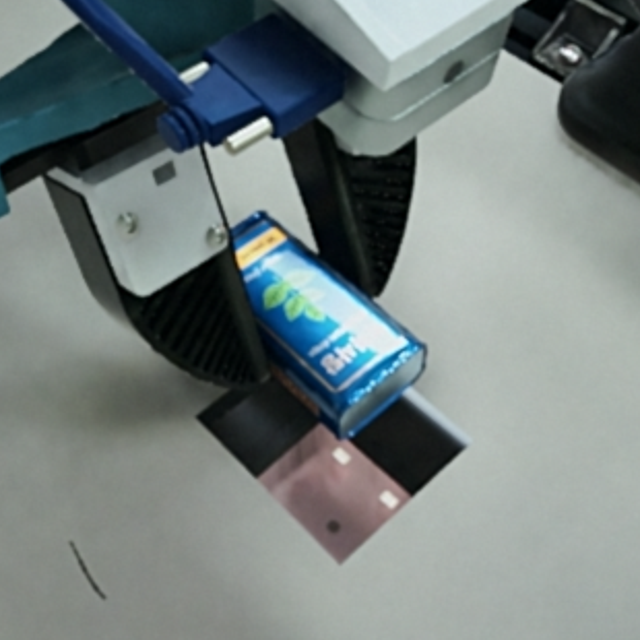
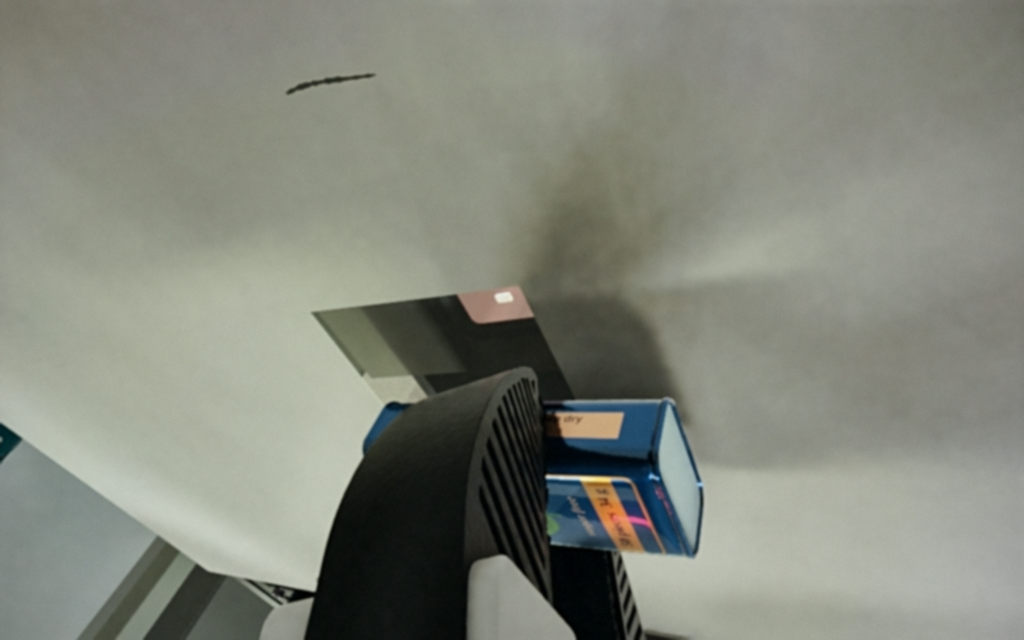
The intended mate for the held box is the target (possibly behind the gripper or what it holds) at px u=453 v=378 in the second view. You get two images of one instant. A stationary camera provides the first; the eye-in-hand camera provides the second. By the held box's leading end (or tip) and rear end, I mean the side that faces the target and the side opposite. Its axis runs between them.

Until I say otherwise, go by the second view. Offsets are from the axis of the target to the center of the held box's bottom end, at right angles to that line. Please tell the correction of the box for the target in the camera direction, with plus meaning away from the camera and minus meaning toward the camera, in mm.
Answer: +8.7 mm
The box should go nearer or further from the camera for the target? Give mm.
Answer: Further, 8.7 mm.
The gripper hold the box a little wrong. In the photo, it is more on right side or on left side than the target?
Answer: Right side
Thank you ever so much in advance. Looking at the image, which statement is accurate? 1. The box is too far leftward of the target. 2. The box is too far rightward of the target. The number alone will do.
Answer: 2
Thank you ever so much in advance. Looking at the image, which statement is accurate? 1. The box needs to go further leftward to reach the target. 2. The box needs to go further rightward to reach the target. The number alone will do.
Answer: 1
